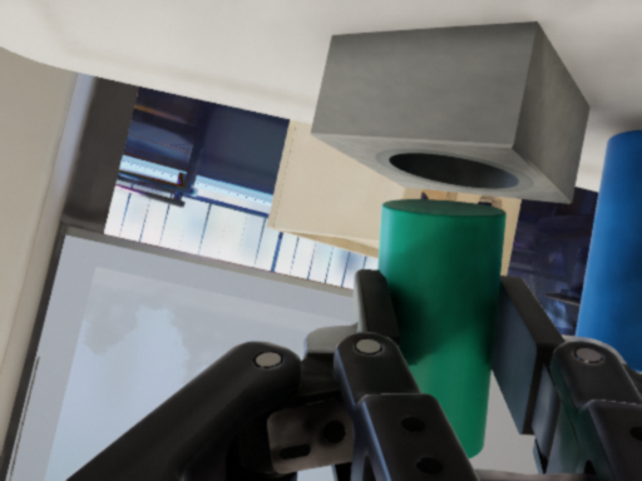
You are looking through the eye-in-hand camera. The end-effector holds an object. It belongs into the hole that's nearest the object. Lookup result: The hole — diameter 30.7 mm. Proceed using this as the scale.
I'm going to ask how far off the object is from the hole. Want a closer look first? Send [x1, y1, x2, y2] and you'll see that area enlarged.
[242, 81, 642, 481]
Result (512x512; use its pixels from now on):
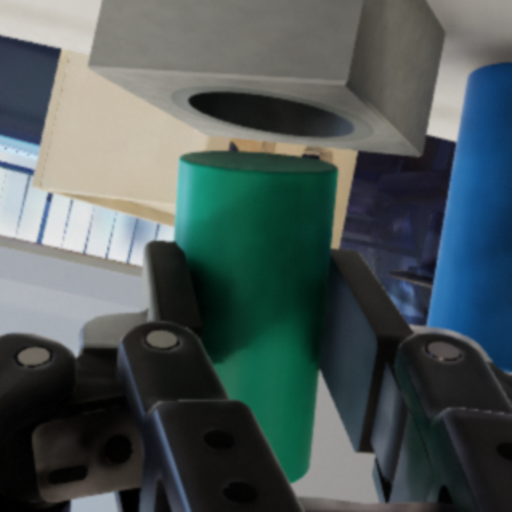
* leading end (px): [257, 160]
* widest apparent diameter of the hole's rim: 169 px
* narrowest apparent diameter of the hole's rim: 35 px
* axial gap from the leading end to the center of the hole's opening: 8 mm
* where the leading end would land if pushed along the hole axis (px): [266, 117]

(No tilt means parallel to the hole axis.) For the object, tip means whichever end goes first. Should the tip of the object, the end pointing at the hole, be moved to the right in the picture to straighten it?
Yes

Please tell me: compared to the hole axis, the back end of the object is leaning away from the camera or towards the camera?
away

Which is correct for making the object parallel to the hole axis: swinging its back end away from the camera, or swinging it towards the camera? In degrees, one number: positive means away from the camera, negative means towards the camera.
-16

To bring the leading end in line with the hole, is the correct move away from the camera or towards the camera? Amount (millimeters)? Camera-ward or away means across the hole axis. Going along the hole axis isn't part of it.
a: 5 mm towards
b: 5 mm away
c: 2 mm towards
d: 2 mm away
c
